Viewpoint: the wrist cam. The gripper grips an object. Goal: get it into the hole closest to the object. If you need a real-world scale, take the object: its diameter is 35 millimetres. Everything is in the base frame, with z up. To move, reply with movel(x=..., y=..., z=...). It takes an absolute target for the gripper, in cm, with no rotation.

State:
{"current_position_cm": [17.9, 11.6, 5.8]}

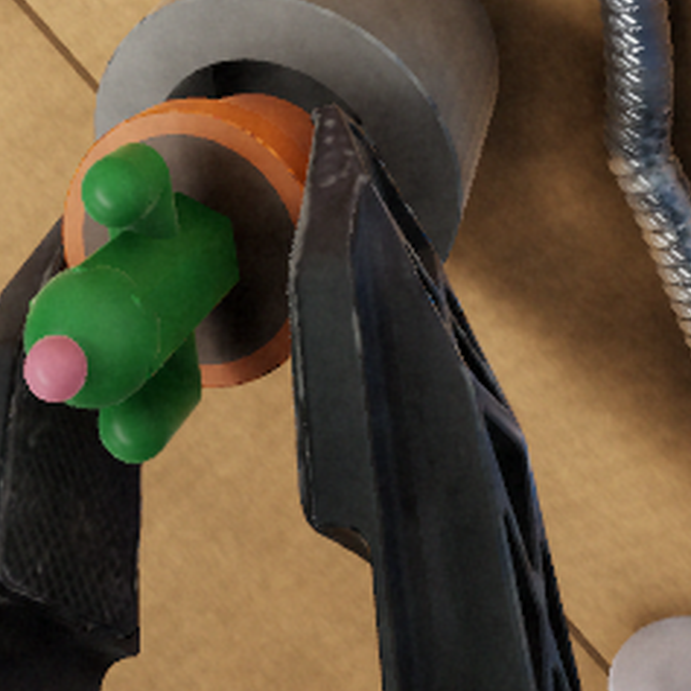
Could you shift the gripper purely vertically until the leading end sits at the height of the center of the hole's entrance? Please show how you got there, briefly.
Now at [17.9, 11.6, 5.8]
Move by [0.0, 0.0, -0.4]
x: 17.9 + 0.0 = 17.9
y: 11.6 + 0.0 = 11.6
z: 5.8 - 0.4 = 5.4
So: movel(x=17.9, y=11.6, z=5.4)
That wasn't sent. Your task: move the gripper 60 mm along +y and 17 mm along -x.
movel(x=16.2, y=17.6, z=5.8)
